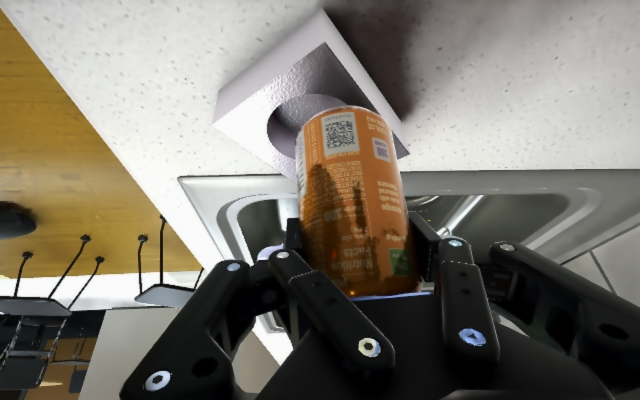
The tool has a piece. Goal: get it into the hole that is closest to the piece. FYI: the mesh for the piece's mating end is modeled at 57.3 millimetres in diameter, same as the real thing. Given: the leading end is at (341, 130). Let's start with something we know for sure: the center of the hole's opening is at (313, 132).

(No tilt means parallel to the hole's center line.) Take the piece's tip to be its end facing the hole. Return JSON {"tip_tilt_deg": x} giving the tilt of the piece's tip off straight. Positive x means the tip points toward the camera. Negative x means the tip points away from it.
{"tip_tilt_deg": 9}
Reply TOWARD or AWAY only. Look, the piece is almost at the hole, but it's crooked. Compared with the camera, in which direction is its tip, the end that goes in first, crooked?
TOWARD
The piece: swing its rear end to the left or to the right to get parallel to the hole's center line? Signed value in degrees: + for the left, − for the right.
+1
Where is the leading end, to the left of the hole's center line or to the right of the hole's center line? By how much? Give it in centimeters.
right, 1.8 cm
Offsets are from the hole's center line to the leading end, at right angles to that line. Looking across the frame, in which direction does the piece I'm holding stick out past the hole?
To the right.
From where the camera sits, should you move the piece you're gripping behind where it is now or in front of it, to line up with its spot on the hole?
Behind
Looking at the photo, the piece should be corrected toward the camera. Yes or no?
No
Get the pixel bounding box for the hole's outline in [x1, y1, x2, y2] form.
[266, 94, 358, 161]
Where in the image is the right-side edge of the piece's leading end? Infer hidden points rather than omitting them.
(380, 126)
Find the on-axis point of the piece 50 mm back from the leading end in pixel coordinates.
(351, 206)
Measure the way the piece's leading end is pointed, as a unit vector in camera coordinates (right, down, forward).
[-0.07, -0.91, 0.40]
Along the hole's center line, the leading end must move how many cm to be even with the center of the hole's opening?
1.3 cm
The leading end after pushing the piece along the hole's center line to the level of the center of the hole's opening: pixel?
(339, 115)
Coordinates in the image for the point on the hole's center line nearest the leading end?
(313, 146)
